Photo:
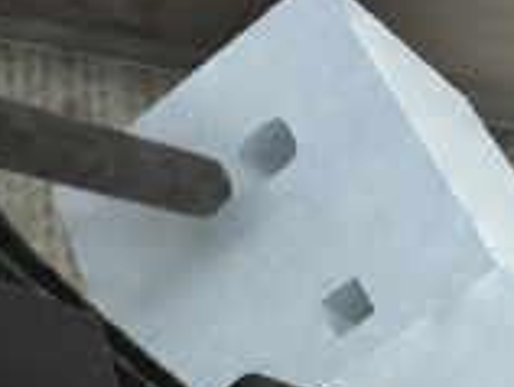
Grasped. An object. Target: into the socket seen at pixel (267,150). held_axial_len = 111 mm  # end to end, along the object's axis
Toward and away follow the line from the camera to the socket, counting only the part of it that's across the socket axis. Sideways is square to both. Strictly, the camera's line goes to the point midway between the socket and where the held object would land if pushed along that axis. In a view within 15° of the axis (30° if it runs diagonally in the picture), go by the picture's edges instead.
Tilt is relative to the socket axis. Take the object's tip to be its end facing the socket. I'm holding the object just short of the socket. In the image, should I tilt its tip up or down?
Down

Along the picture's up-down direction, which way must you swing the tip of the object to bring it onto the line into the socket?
Downward

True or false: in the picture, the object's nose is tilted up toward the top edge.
True

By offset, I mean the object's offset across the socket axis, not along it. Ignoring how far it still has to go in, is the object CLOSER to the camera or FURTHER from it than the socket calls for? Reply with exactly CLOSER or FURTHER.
CLOSER

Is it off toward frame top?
No

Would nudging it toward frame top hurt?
No
